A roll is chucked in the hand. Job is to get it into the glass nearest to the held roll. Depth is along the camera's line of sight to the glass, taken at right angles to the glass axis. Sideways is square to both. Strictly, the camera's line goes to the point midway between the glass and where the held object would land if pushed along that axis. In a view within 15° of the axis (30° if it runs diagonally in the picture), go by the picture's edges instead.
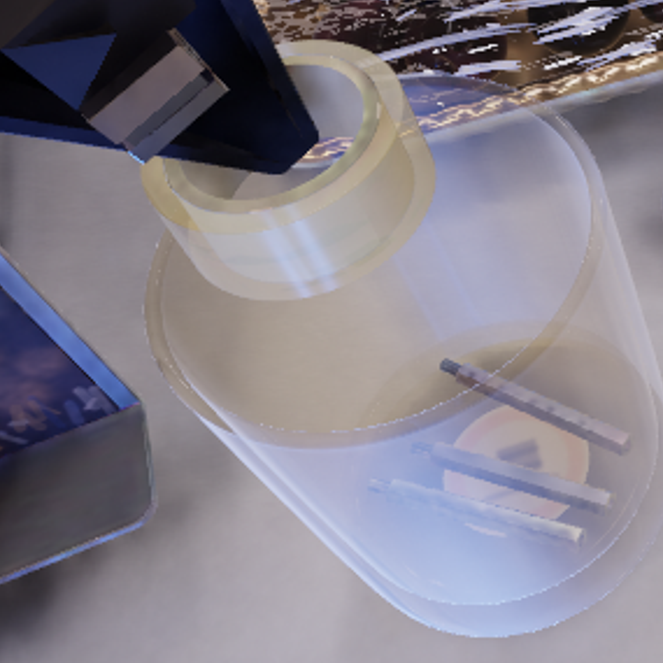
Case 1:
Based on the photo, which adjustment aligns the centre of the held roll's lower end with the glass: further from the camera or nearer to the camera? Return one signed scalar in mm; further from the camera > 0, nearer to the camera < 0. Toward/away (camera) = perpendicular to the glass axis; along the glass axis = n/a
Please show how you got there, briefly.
Bottom at [313, 201], glass at [377, 239]
Gap along the axis ≈ 8.6 mm
Pushed straight in, it lands at [332, 232]
Its miss has a component of 26.7 px further from the camera
Scale that way ≈ 4.27 px/mm
Offset = 26.7 / 4.27 = 6.3 mm
=> -6.3

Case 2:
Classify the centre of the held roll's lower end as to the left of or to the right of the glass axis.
left

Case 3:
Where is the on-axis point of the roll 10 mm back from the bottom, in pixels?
[289, 160]

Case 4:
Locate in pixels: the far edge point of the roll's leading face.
[271, 129]

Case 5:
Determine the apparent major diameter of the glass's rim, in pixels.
452

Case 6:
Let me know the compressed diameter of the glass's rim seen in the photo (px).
321

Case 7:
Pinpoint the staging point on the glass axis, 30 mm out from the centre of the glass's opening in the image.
[308, 118]

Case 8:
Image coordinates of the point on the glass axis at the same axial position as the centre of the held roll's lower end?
[358, 207]
